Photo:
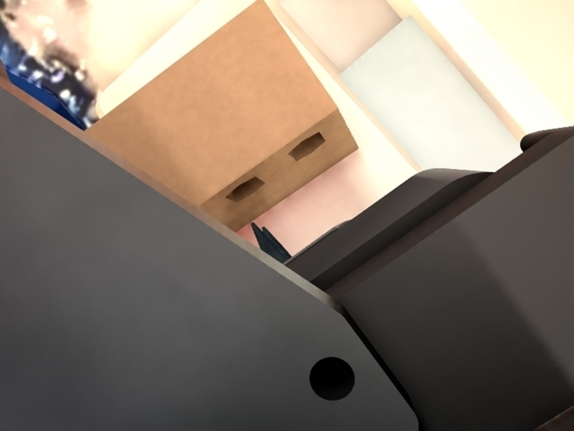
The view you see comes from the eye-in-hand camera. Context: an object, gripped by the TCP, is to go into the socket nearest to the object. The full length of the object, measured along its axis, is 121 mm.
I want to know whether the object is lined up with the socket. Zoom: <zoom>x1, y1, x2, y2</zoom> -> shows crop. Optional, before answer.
<zoom>190, 170, 300, 280</zoom>
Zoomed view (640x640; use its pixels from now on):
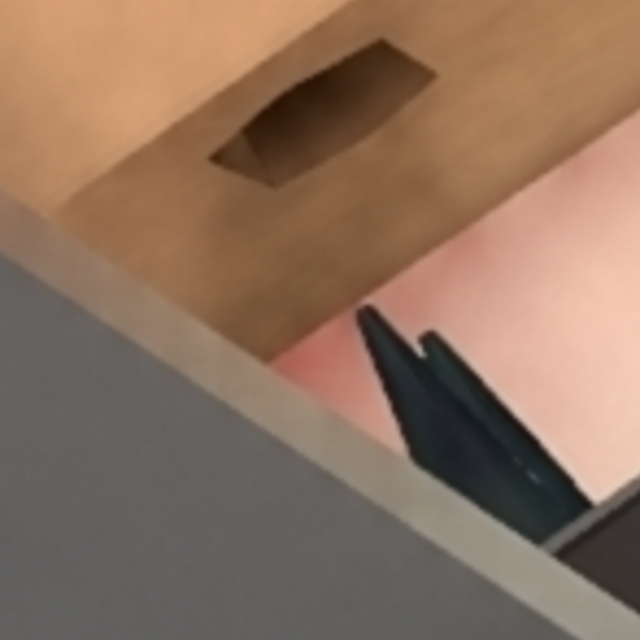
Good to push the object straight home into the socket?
No. Move the object 0.0024 m right and 0.0029 m farther from the camera. Then push it straight in.
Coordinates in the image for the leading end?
[394, 321]
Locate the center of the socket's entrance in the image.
[325, 116]
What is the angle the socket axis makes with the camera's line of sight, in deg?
71
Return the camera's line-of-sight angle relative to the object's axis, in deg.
75
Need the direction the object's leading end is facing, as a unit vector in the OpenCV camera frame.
[-0.53, -0.82, 0.24]
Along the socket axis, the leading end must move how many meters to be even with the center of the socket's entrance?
0.0121 m
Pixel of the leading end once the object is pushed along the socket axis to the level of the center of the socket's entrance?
[275, 124]
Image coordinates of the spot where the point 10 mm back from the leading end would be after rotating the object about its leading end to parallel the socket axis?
[496, 490]
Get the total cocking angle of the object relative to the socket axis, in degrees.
1
